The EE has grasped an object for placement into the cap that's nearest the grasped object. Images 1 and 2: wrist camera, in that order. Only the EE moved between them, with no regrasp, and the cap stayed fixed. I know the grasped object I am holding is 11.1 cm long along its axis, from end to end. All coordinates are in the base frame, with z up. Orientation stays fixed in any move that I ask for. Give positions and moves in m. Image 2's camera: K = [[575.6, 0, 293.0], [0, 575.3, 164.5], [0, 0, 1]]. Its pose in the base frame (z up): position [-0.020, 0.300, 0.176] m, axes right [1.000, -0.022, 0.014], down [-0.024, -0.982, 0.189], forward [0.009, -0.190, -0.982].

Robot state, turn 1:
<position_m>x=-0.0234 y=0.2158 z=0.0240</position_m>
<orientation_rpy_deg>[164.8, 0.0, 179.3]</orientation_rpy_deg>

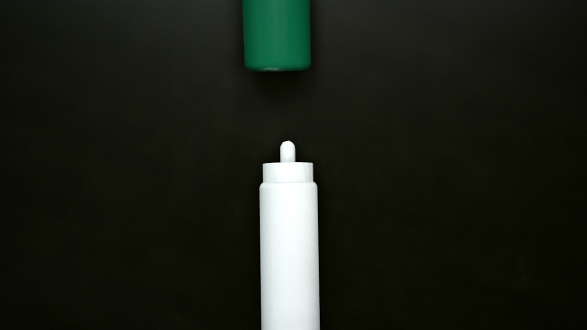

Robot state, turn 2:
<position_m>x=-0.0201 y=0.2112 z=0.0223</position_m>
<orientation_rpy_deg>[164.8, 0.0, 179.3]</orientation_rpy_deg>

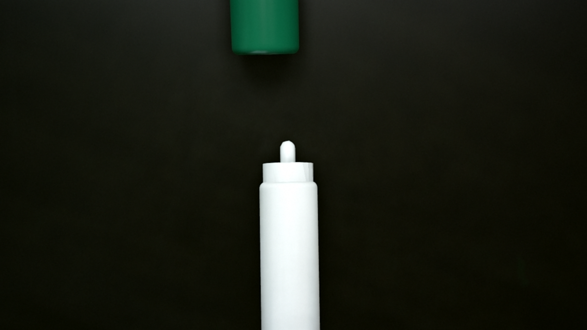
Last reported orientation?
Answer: [164.8, 0.0, 179.3]

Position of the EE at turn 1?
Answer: x=-0.0234 y=0.2158 z=0.0240
